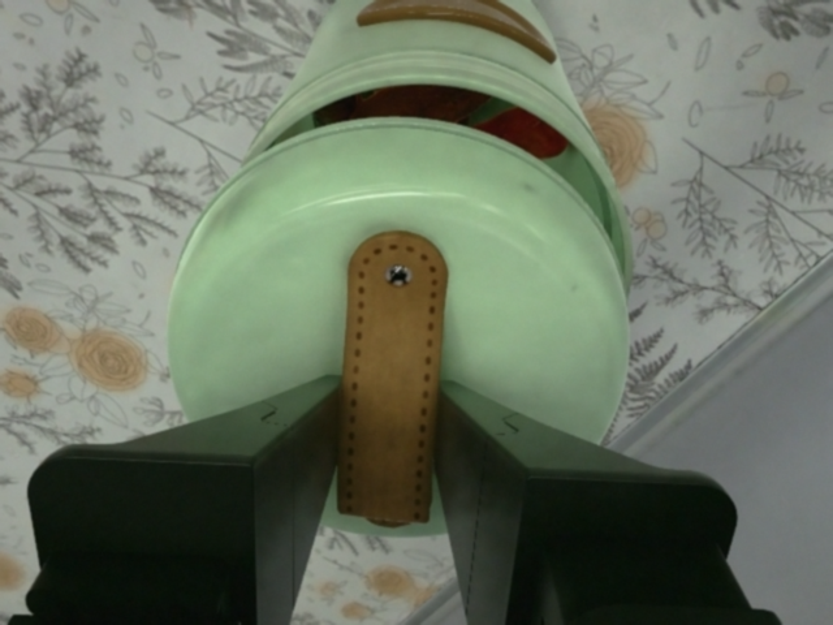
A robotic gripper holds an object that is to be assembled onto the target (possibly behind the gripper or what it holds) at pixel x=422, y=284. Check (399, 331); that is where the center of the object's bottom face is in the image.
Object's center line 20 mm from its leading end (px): (396, 381)
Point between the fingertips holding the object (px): (396, 392)
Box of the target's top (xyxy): [214, 75, 631, 440]
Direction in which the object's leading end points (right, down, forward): [0.02, -0.55, 0.83]
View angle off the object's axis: 35 deg
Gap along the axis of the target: 6 mm
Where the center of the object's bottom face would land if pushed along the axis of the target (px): (400, 319)
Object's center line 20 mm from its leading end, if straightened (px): (395, 379)

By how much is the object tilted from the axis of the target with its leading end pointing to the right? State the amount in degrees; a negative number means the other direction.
-1

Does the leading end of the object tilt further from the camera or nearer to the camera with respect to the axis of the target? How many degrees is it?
1 deg nearer

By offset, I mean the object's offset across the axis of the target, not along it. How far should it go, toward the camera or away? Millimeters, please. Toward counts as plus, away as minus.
+11 mm

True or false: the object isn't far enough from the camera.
False
